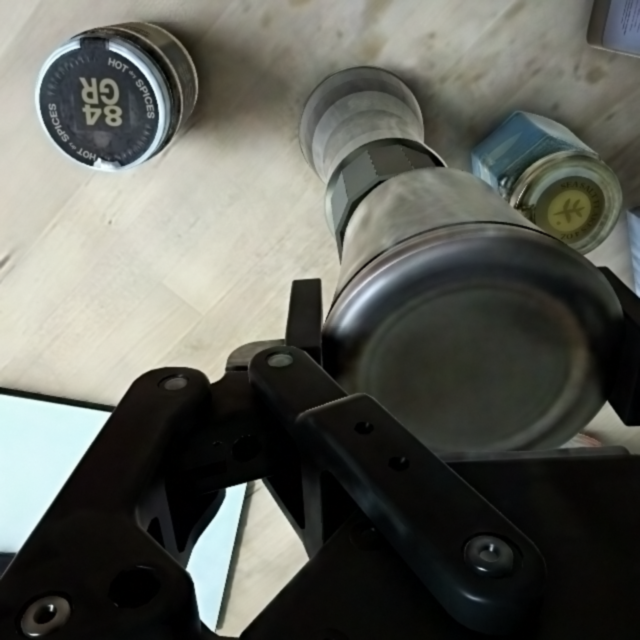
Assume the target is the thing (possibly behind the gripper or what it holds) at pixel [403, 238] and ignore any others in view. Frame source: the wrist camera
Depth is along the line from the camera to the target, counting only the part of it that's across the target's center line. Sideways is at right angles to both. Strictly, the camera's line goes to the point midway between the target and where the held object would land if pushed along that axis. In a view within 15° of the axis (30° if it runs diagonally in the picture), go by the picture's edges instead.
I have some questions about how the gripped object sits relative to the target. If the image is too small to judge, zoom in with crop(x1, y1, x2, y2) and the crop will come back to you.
crop(250, 120, 600, 470)
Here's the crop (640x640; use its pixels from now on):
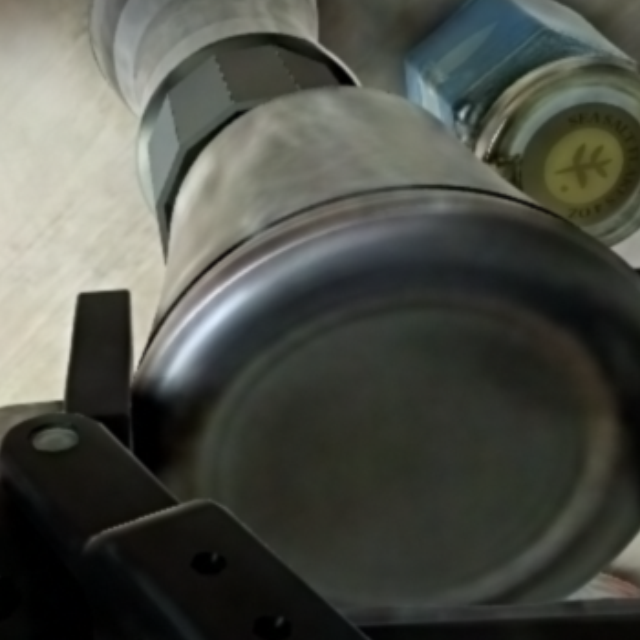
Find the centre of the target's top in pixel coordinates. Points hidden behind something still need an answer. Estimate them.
[280, 216]
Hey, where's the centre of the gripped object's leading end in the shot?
[324, 232]
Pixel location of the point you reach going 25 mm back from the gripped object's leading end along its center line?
[351, 311]
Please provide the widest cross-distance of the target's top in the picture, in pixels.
252
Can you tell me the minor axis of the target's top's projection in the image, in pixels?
229
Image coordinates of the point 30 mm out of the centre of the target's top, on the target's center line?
[308, 285]
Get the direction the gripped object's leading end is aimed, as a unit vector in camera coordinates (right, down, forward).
[-0.01, -0.53, 0.84]
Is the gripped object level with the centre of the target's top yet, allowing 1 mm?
no
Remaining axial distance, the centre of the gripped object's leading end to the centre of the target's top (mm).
18.2 mm
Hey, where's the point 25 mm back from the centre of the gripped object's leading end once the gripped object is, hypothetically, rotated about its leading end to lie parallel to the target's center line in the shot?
[355, 296]
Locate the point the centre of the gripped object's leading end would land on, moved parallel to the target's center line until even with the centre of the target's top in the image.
[306, 194]
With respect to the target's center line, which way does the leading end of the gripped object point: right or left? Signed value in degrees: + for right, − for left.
3
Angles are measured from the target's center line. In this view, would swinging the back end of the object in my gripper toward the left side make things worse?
Yes
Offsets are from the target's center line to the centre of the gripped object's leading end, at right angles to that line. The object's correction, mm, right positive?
-5.4 mm
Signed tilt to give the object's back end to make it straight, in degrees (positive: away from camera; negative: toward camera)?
-4°
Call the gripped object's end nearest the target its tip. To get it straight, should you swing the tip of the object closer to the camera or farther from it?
farther
